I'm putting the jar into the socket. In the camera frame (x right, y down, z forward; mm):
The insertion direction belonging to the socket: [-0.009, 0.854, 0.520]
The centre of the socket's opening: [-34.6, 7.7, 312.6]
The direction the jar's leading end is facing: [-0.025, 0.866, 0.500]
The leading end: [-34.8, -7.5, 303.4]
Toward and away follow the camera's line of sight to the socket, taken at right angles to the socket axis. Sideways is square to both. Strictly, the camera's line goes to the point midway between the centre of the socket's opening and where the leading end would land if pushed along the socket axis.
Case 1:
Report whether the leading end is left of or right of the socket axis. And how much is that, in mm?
Left, 0.4 mm
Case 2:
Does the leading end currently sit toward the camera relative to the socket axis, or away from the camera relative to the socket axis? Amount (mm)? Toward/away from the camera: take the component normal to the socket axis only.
Away, 0.2 mm
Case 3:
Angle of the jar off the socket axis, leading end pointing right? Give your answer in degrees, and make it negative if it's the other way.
-1
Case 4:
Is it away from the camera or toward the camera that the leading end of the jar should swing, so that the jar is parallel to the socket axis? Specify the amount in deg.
Away, 1 degree
